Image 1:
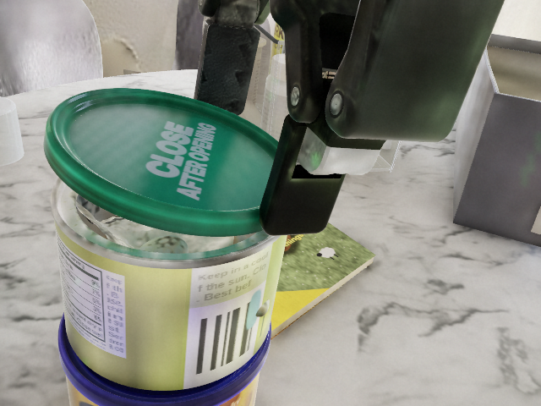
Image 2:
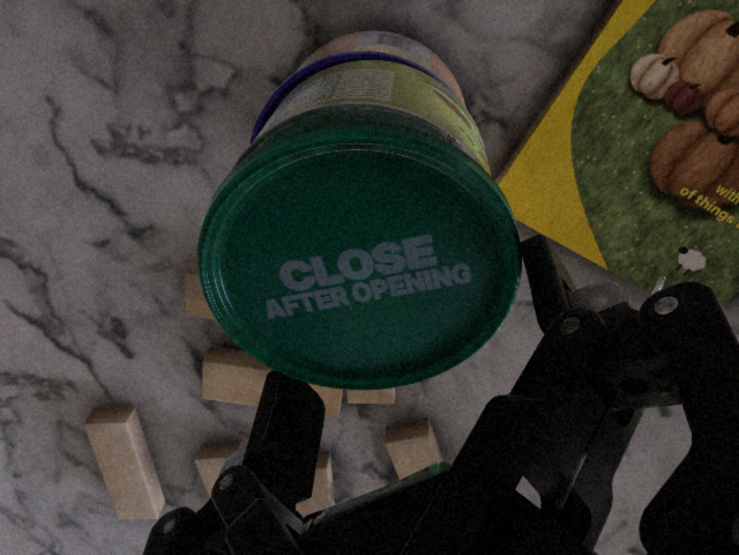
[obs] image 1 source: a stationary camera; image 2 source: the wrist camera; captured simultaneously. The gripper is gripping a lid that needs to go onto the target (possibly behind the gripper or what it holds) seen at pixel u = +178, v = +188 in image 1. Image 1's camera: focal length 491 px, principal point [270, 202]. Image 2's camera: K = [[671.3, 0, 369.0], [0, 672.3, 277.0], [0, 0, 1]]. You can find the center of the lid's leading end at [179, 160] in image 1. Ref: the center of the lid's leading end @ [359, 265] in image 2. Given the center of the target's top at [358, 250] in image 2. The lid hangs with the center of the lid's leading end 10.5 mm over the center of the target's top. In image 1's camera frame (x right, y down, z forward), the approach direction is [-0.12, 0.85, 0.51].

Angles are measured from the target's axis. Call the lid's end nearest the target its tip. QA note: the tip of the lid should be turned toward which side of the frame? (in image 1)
Right

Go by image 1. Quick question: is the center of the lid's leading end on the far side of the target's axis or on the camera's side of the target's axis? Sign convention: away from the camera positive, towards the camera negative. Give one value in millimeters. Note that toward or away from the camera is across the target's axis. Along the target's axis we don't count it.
1.3

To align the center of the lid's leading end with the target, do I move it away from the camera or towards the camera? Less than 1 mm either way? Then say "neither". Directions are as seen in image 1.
towards

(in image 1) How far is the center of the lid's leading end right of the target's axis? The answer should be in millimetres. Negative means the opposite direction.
0.1
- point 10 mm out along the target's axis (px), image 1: [178, 163]
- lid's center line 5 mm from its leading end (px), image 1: [182, 148]
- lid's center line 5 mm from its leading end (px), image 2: [359, 276]
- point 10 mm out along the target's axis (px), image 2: [355, 265]
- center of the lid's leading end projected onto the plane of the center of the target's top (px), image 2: [362, 249]
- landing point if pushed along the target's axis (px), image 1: [178, 186]

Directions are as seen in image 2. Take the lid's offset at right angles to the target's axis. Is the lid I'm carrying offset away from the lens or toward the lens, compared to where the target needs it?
It's offset toward the lens.

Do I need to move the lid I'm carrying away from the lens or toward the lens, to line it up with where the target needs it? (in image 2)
I need to move it away from the lens.
